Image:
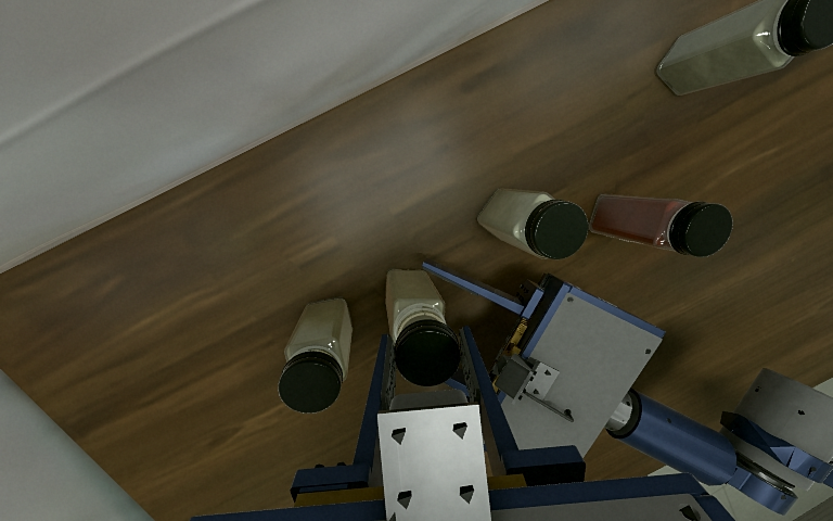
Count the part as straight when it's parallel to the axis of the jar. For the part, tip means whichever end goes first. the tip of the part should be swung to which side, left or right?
left
